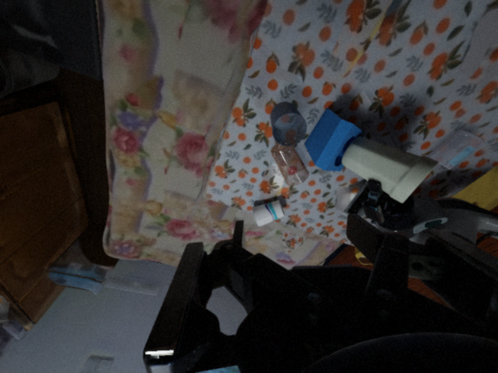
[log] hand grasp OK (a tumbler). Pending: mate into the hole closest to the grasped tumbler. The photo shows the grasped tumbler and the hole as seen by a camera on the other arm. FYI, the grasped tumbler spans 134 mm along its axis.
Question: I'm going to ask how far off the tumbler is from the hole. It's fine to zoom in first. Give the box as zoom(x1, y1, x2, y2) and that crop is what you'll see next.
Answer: zoom(320, 90, 440, 210)
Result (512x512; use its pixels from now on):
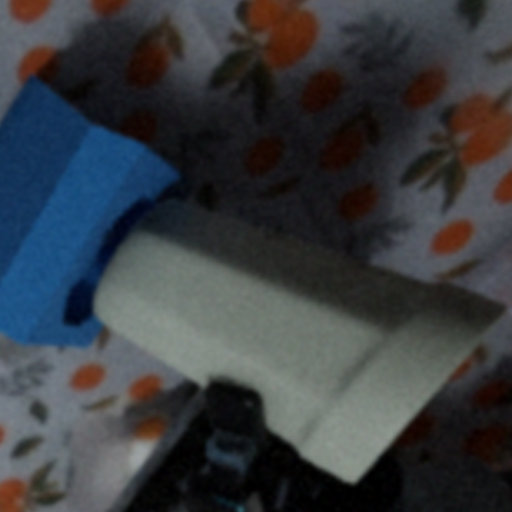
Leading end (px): (131, 259)
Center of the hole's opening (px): (109, 265)
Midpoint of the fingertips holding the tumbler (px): (277, 308)
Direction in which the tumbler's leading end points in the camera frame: [-0.62, -0.55, 0.56]
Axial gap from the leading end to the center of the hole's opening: 2.6 mm
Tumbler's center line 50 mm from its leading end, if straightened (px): (229, 304)
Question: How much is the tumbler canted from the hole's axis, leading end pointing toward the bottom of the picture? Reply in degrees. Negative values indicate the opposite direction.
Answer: 0
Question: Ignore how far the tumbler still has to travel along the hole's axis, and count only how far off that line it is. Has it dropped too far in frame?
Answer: No
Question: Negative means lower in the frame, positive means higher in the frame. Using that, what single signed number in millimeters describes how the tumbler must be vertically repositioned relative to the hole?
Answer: -7.2 mm
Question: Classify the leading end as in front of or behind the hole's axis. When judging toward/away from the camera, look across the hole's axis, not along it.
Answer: Behind
